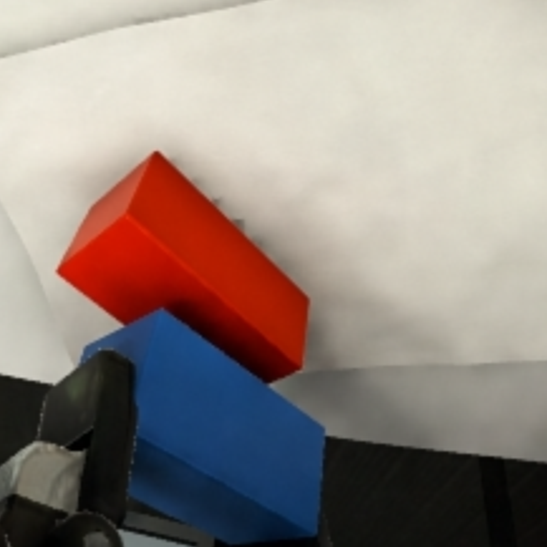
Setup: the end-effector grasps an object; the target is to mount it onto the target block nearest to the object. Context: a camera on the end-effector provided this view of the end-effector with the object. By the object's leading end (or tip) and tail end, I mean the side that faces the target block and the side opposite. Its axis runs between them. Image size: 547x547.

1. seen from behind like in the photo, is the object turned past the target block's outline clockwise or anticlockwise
clockwise
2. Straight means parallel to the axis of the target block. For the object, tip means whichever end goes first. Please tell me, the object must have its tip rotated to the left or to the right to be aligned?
To the right.
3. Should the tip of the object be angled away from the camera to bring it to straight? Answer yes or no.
yes
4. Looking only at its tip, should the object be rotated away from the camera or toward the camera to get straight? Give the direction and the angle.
Away from the camera, 7°
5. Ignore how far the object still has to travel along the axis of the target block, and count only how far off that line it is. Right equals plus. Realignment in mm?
-11 mm
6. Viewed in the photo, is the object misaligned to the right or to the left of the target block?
Right
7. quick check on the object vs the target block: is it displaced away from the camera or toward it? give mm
away from the camera, 11 mm
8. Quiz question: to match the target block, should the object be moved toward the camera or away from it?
Toward it
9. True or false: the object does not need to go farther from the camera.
True
